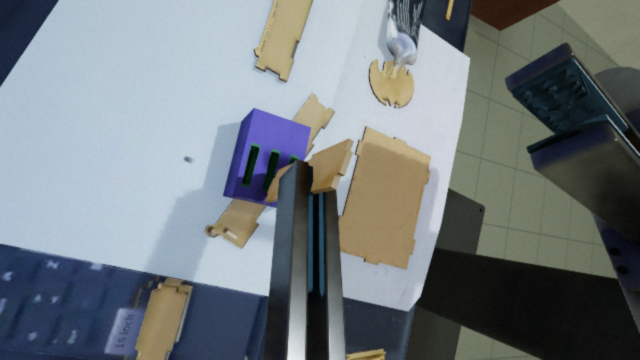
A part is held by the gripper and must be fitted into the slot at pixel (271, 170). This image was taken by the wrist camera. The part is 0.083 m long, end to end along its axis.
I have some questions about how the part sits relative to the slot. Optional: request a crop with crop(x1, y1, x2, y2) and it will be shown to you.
crop(240, 140, 360, 260)
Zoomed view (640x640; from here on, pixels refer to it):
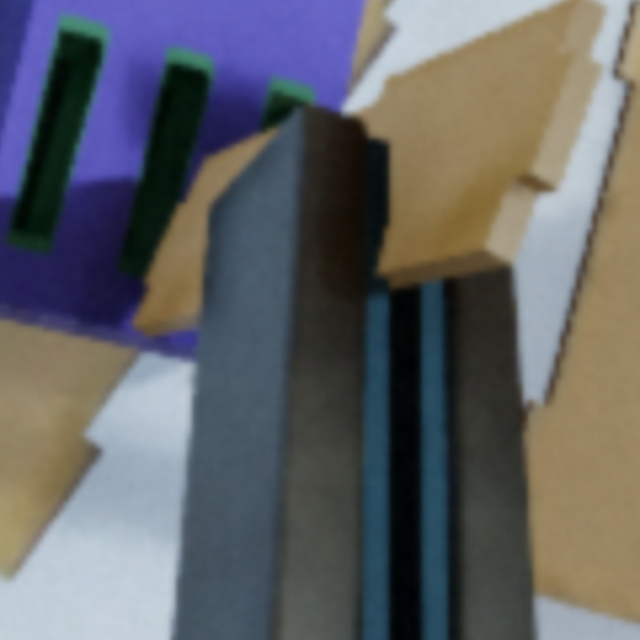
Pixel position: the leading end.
(170, 249)
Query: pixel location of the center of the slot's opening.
(168, 163)
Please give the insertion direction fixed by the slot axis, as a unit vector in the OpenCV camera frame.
[-0.43, 0.06, 0.90]
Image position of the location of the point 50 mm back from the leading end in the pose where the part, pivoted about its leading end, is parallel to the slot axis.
(340, 227)
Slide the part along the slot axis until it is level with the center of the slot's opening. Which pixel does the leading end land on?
(163, 250)
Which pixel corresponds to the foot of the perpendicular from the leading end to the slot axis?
(175, 161)
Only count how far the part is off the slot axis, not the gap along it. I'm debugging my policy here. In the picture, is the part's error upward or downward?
Downward
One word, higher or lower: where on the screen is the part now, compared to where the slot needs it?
lower
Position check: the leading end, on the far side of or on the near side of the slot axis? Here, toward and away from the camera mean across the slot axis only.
Near side
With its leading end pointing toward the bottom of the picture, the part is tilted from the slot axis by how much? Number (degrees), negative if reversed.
+3.5
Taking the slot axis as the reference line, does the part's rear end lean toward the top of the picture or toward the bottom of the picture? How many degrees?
Up, 3.5°
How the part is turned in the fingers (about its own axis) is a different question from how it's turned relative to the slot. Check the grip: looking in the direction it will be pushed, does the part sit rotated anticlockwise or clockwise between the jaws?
It sits rotated clockwise between the jaws.
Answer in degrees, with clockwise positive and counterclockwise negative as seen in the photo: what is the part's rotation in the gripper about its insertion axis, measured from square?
+13.3°
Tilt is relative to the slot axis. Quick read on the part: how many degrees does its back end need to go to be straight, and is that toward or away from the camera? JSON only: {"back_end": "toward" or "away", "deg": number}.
{"back_end": "toward", "deg": 3.3}
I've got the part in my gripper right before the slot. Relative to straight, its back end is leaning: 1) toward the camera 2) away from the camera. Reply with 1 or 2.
2
